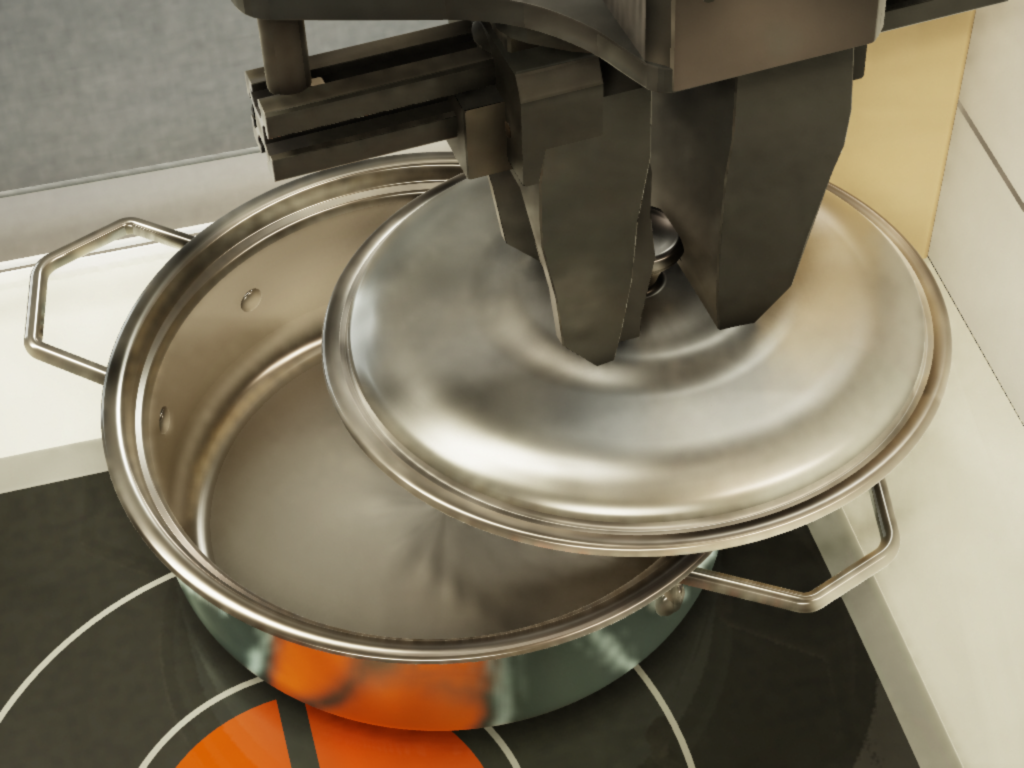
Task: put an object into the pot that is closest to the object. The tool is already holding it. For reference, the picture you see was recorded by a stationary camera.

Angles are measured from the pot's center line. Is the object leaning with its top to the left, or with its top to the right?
Top to the left
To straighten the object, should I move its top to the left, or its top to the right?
Top to the right
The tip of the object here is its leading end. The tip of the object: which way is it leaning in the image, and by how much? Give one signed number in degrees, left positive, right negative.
-2°
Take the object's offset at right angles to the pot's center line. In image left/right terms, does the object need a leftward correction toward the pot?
Yes
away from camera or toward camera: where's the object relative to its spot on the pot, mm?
away from camera, 1 mm
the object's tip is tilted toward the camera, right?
yes
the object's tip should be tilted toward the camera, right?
no
